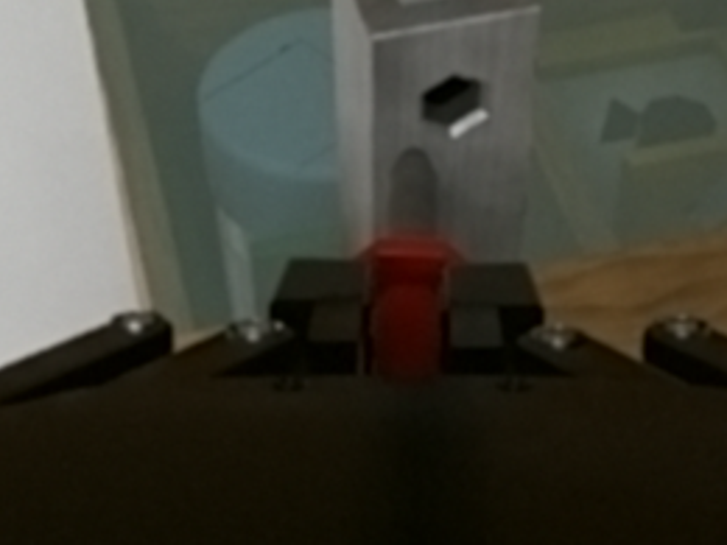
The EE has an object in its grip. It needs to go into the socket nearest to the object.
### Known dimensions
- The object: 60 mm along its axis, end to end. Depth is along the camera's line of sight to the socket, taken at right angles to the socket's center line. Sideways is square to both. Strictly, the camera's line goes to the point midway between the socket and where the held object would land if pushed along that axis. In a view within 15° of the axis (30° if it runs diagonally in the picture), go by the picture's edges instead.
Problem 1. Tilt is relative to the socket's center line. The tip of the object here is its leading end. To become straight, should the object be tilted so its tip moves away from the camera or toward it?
It should be tilted so its tip moves toward the camera.
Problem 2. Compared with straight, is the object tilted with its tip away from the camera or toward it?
It's tilted with its tip away from the camera.
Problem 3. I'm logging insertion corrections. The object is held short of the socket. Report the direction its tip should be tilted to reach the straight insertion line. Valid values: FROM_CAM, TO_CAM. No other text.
TO_CAM
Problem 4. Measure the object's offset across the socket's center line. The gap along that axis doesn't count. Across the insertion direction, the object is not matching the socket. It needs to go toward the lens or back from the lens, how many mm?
Toward the lens, 2 mm.
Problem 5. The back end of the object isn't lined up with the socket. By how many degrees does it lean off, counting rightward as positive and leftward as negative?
-12°
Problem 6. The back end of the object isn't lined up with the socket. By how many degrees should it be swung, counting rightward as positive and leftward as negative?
+12°
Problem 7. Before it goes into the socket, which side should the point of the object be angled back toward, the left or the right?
It should be angled back toward the left.
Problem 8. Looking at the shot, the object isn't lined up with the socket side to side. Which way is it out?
Left
